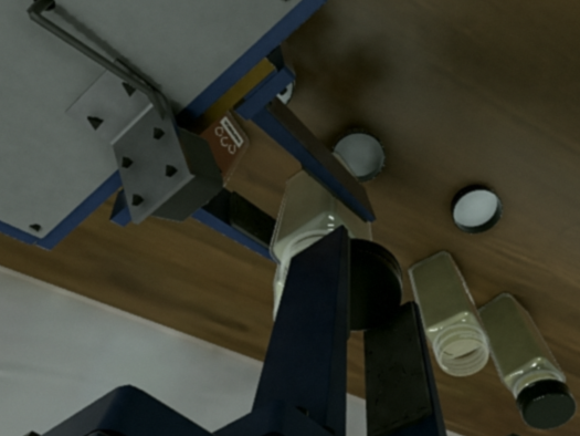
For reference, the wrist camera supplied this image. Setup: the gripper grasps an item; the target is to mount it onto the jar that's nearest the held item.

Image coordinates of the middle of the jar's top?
[320, 282]

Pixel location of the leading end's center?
[353, 276]

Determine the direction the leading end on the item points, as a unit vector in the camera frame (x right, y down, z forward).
[0.02, -0.51, 0.86]

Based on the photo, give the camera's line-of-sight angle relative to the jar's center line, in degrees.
37°

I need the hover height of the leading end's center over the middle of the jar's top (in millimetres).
5 mm

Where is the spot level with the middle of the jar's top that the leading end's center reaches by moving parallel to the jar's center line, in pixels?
[353, 269]

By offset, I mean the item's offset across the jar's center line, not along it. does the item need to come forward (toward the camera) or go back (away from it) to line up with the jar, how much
back, 7 mm

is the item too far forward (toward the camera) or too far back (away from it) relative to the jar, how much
too far forward, 7 mm

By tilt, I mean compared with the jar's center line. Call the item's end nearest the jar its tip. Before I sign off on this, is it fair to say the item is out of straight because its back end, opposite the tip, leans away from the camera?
Yes

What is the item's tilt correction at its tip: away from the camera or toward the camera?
The tip needs 5° away from the camera.

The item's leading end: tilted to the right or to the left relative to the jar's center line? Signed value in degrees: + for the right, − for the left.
+3

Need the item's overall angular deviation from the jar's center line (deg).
5°
